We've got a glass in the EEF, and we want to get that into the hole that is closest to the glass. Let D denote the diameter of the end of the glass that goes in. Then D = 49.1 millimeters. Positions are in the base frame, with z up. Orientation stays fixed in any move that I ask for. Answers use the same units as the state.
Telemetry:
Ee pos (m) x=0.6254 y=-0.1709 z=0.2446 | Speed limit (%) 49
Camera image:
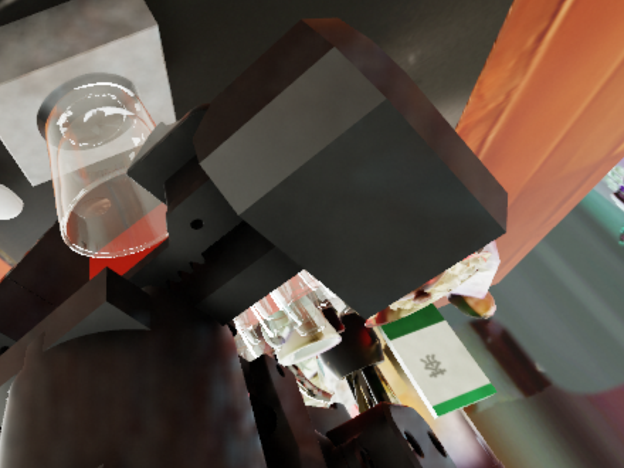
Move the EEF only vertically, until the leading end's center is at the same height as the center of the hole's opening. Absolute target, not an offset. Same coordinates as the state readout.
x=0.6254 y=-0.1709 z=0.2404
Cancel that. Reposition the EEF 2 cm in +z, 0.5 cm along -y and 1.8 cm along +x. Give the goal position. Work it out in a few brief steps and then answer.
Now at x=0.6254 y=-0.1709 z=0.2446
Move by x=0.0180 y=-0.0050 z=0.0200
x: 0.6254 + 0.0180 = 0.6434
y: -0.1709 - 0.0050 = -0.1759
z: 0.2446 + 0.0200 = 0.2646
Answer: x=0.6434 y=-0.1759 z=0.2646
